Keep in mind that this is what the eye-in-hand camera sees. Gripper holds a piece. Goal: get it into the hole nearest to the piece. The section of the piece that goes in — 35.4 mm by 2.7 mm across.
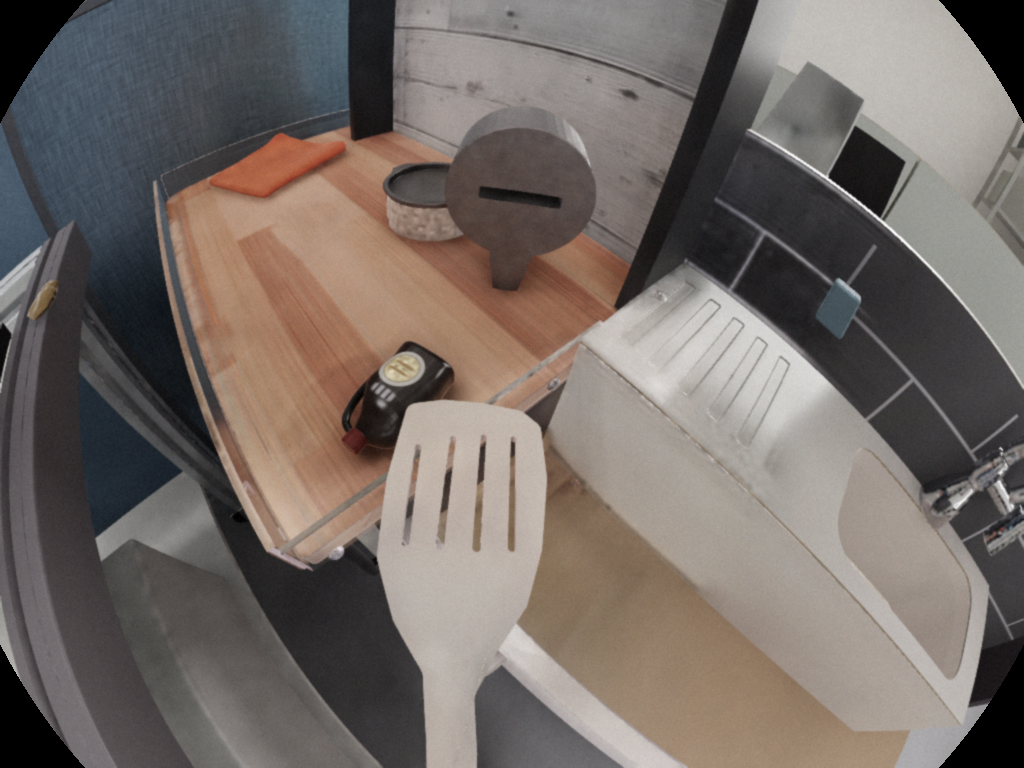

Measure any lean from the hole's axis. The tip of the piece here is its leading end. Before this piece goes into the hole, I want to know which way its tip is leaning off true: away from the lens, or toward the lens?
Away from the lens
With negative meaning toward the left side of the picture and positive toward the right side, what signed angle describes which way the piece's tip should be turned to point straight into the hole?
+2°
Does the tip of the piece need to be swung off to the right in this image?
Yes.
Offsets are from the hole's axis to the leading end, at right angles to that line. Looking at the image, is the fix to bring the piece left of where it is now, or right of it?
The fix is to bring it right.
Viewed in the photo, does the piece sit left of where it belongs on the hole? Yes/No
Yes
